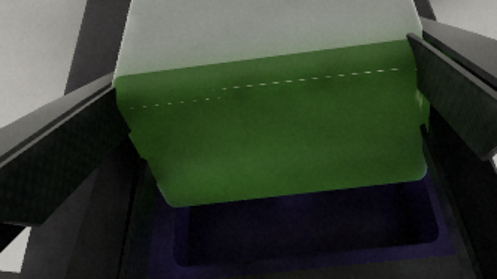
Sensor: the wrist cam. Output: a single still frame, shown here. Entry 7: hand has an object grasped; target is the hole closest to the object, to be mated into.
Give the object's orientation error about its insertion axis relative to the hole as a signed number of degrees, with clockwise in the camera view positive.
2°
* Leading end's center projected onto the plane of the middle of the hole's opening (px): (292,157)

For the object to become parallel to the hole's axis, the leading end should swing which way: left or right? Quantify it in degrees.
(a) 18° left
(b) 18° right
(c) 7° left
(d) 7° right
c

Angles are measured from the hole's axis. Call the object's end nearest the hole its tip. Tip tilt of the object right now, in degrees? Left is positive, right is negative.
-7°

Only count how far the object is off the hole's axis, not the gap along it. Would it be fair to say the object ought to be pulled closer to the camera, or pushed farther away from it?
pulled

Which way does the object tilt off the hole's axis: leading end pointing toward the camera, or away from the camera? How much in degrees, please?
1° toward

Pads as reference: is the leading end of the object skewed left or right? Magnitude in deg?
1° left
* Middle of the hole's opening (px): (300,186)
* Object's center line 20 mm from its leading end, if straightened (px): (291,83)

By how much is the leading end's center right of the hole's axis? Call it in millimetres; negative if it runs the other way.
-2

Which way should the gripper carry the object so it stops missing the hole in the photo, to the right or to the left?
It should carry it to the right.
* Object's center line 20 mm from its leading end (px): (278,82)
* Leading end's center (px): (292,139)
